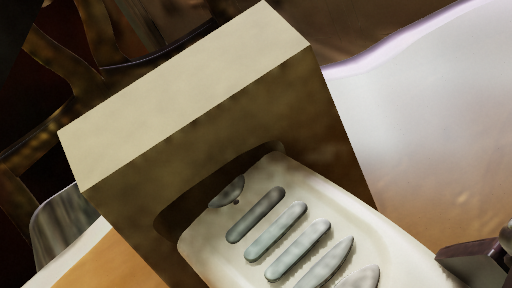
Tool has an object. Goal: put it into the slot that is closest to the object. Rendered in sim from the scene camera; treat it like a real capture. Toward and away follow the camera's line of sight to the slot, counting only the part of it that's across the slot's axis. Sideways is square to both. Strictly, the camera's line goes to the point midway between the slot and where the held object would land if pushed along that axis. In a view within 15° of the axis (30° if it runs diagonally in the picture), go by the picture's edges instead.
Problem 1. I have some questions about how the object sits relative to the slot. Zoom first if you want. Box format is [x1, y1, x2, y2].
[50, 8, 330, 288]
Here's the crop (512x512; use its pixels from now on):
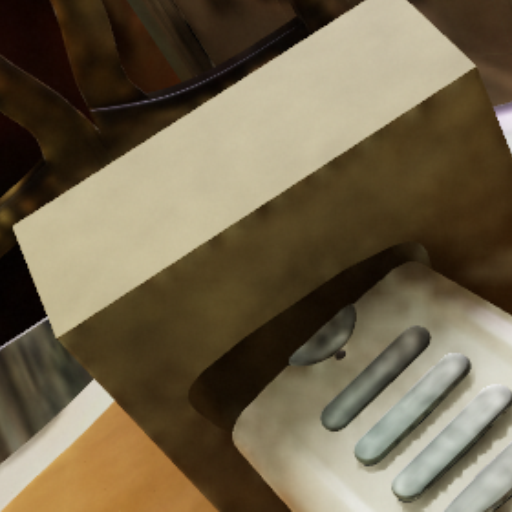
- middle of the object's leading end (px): (336, 364)
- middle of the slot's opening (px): (320, 342)
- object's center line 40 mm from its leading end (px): (474, 477)
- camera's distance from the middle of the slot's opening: 23.7 cm
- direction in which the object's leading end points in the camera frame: [-0.60, -0.40, 0.69]
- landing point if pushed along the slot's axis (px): (322, 342)
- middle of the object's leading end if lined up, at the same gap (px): (334, 364)
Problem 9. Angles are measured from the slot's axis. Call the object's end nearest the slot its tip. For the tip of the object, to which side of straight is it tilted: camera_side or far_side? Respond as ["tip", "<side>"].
["tip", "far_side"]
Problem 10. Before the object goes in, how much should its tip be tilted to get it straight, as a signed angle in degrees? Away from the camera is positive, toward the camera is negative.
-2°
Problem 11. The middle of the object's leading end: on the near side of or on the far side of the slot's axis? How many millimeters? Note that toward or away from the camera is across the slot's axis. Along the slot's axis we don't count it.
far side, 0.3 mm
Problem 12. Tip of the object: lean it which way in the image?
Right
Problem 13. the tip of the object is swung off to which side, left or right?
left
